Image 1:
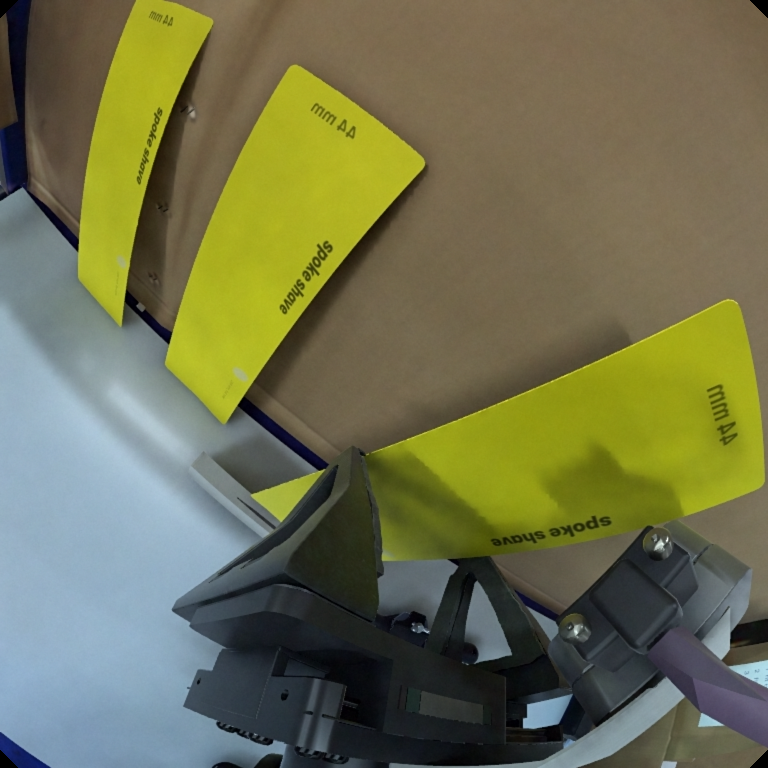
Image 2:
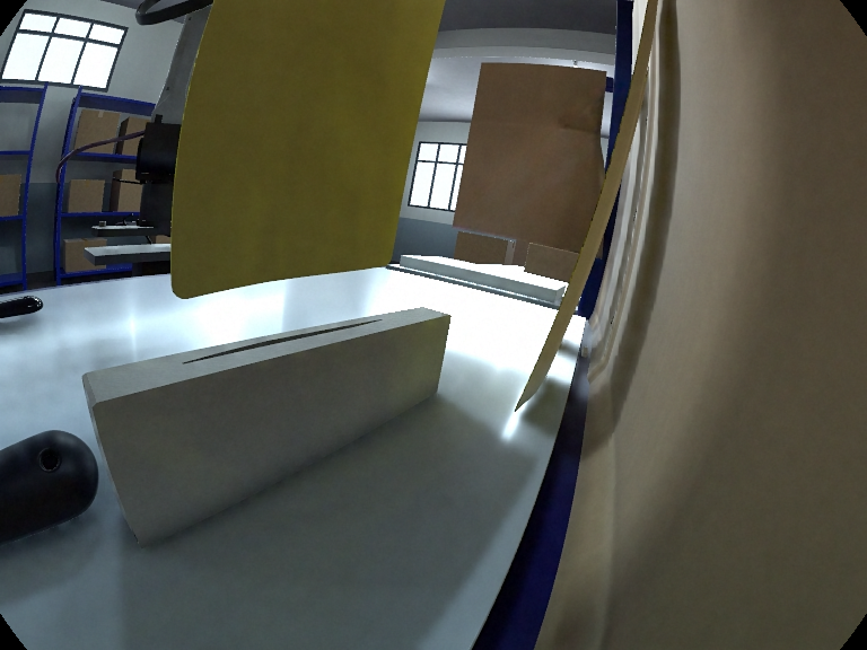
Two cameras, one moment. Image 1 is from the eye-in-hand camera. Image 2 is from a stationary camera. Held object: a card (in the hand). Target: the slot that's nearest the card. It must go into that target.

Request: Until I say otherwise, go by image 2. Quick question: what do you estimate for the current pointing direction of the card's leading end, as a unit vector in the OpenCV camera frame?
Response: [-0.20, 0.92, 0.35]
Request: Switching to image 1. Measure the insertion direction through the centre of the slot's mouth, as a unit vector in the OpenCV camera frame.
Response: [-0.54, 0.37, 0.75]
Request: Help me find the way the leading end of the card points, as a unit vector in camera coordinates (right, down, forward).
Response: [-0.63, 0.37, 0.69]
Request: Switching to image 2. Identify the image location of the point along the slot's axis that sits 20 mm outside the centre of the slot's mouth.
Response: (308, 266)
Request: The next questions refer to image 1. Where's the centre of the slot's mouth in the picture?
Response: (277, 530)
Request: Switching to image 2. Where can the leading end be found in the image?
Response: (304, 277)
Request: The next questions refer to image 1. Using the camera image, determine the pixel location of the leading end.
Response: (290, 530)
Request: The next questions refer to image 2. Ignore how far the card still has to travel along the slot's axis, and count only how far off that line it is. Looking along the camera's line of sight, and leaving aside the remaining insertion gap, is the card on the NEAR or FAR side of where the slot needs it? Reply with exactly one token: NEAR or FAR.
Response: NEAR
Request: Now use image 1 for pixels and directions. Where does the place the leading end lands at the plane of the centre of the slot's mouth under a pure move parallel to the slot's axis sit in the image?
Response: (283, 530)
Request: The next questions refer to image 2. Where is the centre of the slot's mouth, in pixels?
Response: (302, 335)
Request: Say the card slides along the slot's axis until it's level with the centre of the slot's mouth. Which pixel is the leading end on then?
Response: (299, 340)
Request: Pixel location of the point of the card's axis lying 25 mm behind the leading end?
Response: (316, 182)
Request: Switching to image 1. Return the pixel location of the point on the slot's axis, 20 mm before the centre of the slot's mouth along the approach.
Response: (285, 530)
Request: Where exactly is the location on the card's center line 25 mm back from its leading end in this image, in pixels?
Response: (307, 528)
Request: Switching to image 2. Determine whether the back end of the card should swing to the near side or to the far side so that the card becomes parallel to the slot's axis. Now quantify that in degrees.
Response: 6 deg to the far side
